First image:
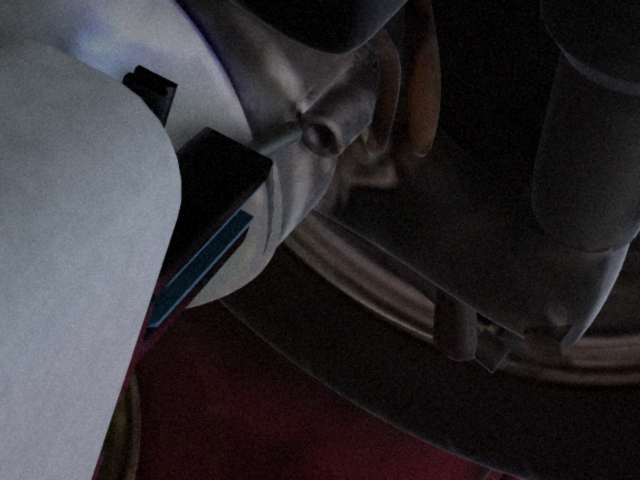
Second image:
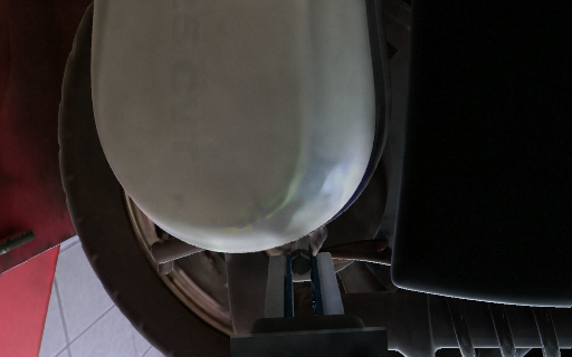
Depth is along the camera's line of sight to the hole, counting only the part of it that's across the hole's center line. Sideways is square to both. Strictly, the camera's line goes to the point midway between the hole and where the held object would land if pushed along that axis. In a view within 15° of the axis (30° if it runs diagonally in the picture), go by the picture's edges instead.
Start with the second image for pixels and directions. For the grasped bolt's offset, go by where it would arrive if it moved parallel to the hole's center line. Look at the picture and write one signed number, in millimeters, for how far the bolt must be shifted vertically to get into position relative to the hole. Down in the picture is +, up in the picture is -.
+6.1 mm
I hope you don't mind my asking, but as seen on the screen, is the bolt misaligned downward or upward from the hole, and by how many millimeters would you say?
Upward, 6.1 mm
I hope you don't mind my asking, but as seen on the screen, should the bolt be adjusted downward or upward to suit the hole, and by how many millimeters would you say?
Downward, 6.1 mm
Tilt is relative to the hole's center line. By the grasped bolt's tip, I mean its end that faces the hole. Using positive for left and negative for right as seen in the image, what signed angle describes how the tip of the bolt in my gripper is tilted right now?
13°
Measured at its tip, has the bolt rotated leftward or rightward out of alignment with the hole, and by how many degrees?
Leftward, 13°
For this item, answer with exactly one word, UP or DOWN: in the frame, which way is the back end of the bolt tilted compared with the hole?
UP
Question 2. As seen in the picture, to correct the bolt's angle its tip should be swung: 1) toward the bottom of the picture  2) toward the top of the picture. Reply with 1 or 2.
2
